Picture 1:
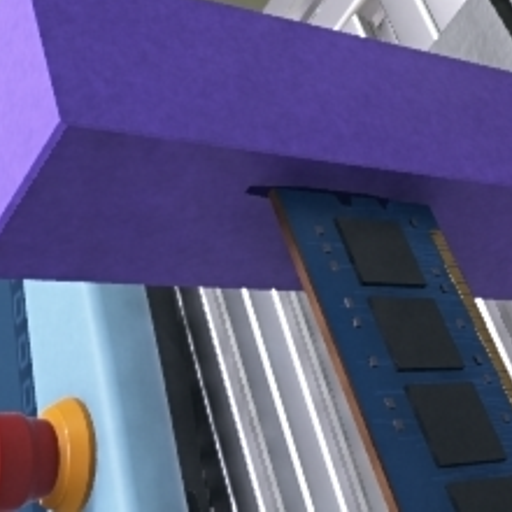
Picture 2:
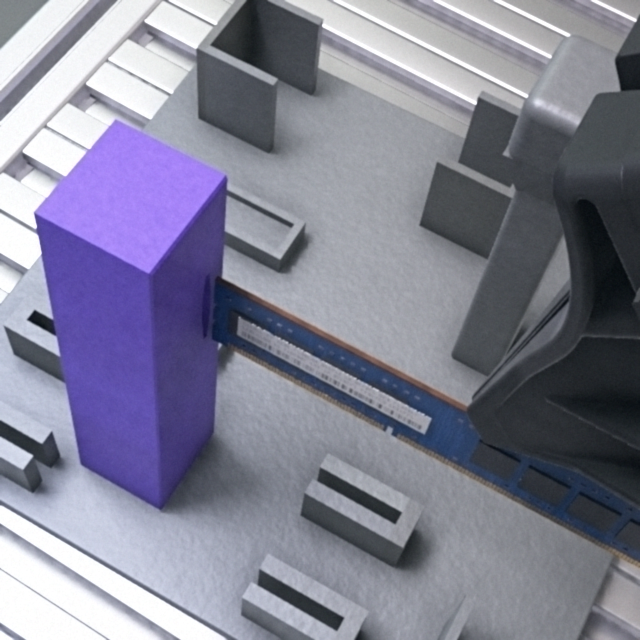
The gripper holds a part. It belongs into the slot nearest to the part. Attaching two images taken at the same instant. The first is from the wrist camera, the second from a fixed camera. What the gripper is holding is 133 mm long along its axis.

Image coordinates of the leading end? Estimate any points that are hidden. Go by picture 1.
(352, 199)

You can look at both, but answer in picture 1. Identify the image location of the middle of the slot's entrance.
(332, 199)

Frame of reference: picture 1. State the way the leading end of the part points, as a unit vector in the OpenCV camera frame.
[-0.35, -0.73, 0.59]

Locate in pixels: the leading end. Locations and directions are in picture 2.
(214, 308)

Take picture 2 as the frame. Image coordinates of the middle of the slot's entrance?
(206, 307)

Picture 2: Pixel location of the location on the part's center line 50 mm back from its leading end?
(382, 397)

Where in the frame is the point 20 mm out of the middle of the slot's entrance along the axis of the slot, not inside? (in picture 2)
(272, 343)

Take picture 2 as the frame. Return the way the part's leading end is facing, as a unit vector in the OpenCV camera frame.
[-0.87, -0.46, 0.16]

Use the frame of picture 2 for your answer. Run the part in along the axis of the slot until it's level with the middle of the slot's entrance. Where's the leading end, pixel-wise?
(209, 306)

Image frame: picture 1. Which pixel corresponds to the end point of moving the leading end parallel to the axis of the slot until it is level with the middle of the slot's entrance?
(349, 192)

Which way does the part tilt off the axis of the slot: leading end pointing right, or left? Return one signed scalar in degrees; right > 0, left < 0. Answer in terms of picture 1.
-1

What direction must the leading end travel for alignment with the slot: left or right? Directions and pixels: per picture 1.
left

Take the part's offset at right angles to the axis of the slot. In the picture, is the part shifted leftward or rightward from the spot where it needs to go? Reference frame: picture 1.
It's shifted rightward.
